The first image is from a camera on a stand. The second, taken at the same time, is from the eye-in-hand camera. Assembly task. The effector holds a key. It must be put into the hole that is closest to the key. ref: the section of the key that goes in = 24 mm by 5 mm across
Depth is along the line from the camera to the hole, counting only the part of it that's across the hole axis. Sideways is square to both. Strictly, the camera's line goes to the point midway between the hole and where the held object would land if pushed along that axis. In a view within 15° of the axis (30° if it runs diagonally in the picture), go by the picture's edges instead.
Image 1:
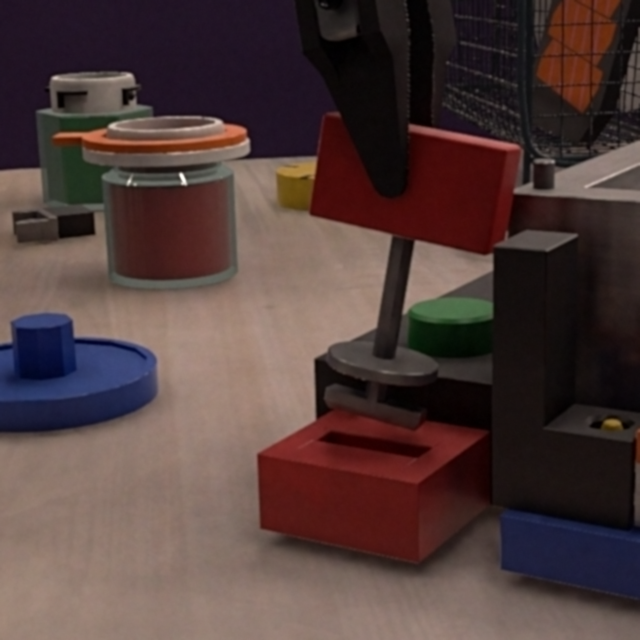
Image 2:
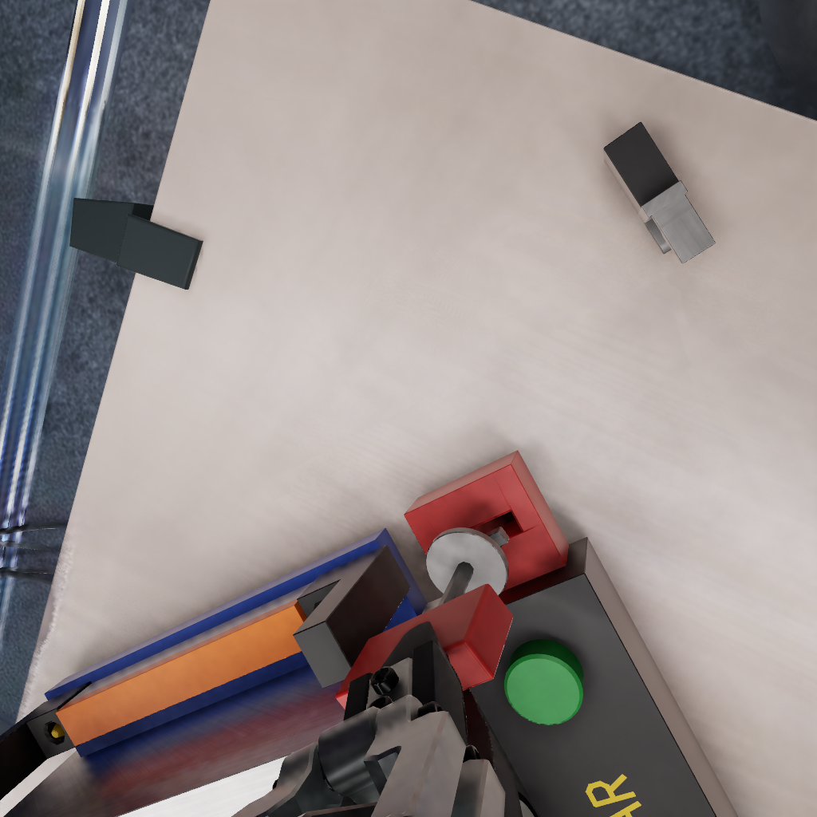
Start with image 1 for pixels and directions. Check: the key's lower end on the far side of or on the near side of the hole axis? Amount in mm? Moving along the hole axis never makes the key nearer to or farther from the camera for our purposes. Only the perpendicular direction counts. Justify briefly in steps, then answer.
Image 1: leading end at (373, 418), hole at (372, 443)
Image 2: leading end at (477, 544), hole at (481, 536)
Let g be the gap along the axis, d the offset away from image 1's camera, and s the offset to the right in image 1
s ≈ 0.2 mm
In image 1 it looks 5.9 mm out along the axis: 0.94 g + 0.34 d = 5.9
In image 2 it looks -0.1 mm across the axis (right is positive): 0.99 d - 0.15 s = -0.1
Solving: g = 6.3 mm, d = -0.1 mm
Final answer: 0.1 mm to the near side
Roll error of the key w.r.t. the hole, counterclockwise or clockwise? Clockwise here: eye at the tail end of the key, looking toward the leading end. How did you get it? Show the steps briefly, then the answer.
Across its leading end, its midline runs from (327, 405) to (419, 431)
Matched to the hole, that would run from (330, 404) to (417, 432)
So it's rolled about 6° counterclockwise
Final answer: counterclockwise
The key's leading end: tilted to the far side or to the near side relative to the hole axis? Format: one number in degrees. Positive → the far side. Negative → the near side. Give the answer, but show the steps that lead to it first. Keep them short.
If it were straight, the key would be seen about 71° from end-on
It's seen about 73° from end-on
Its tail end leans 73 - 71 = 2° to the far side, so its leading end points to the near side
Final answer: -2
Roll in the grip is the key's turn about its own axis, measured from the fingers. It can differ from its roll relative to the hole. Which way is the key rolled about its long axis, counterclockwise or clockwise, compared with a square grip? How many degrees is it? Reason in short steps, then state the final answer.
Across its leading end, its midline runs from (327, 405) to (419, 431)
Square in the fingers, that would run from (330, 404) to (417, 432)
So it's rolled about 7° counterclockwise
Final answer: 7° counterclockwise
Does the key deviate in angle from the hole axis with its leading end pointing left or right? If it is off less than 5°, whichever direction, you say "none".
left
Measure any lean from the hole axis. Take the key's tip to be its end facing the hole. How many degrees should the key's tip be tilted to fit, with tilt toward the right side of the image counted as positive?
10°
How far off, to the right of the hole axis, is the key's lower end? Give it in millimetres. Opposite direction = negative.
0.2
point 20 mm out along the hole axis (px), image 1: (371, 361)
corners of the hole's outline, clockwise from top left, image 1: (315, 439), (331, 430), (431, 447), (416, 457)
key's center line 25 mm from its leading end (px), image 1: (390, 314)
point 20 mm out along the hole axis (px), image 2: (469, 560)
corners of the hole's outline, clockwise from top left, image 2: (441, 542), (511, 510), (522, 531), (452, 561)
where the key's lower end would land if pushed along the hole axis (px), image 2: (480, 537)
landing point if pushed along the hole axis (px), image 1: (373, 443)
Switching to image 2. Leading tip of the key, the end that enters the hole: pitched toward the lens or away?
Toward the lens
